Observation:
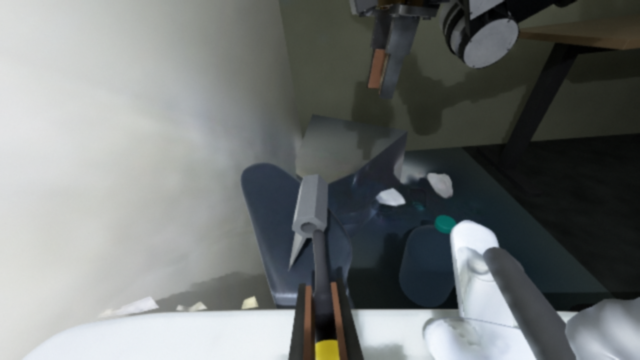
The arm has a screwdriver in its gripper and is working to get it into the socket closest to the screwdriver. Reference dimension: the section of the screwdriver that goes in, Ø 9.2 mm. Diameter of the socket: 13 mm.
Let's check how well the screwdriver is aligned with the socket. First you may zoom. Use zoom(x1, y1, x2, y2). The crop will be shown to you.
zoom(270, 190, 370, 290)
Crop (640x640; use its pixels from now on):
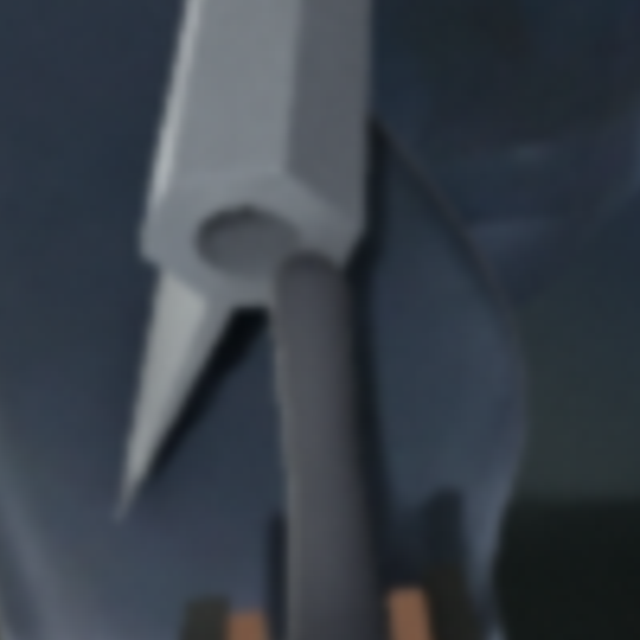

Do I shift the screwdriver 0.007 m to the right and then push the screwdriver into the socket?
No. That move goes the wrong way. Tilt the screwdriver's back end 7.2° to the left, pivoting on its leading end. Shift the screwdriver 0.007 m to the left. Then push it straight in.
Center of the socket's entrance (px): (249, 244)
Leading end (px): (306, 262)
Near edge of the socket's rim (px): (252, 207)
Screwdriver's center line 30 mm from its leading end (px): (326, 503)
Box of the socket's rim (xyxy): [194, 207, 304, 279]
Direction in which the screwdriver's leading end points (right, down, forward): [-0.07, -0.62, 0.78]
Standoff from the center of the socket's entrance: 0.001 m
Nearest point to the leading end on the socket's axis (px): (248, 251)
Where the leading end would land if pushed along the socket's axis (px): (307, 255)
